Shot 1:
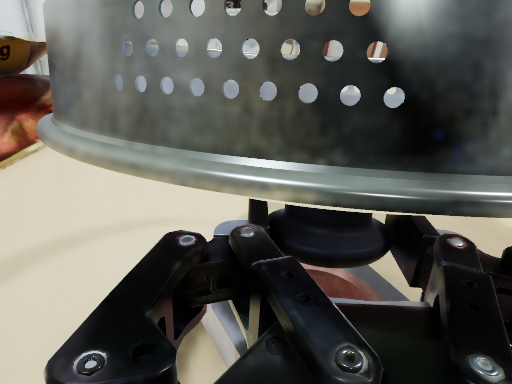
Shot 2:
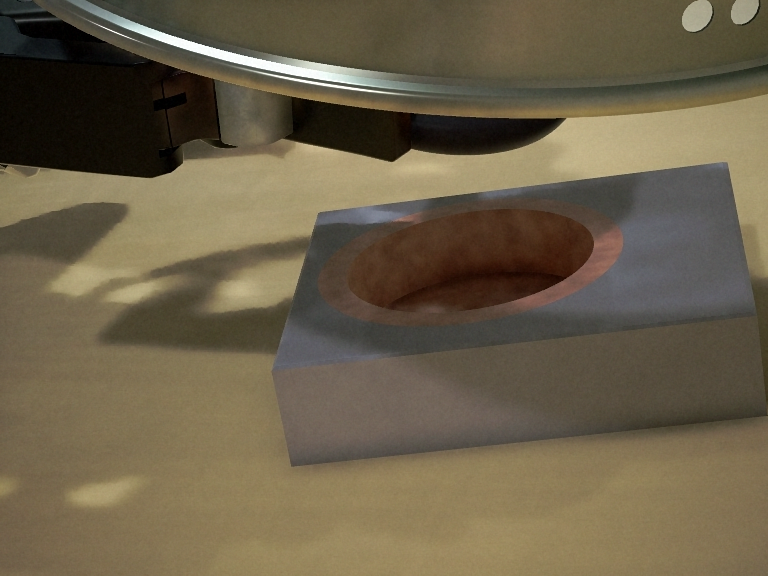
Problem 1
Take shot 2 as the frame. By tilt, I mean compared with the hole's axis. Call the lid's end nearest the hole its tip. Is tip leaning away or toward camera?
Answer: away
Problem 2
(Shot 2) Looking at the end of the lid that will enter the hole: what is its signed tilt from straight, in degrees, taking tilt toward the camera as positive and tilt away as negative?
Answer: -8°
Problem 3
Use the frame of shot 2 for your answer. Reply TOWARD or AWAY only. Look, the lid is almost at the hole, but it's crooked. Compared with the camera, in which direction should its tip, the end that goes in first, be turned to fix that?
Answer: TOWARD
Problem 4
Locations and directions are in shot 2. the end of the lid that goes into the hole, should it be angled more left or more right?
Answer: right
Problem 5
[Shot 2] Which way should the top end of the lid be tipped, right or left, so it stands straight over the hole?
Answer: It should be tipped left.
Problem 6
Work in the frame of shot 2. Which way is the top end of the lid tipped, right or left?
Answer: It's tipped right.
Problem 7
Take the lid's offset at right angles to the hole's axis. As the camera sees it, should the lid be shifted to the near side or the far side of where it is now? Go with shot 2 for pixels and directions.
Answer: the far side
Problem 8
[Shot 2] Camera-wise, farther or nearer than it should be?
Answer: Nearer
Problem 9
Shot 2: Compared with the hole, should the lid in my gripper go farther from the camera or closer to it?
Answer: It should go farther from the camera.
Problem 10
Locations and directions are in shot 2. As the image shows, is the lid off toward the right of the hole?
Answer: Yes
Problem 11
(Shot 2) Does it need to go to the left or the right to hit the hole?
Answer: left
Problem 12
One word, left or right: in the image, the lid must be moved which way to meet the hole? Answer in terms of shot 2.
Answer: left
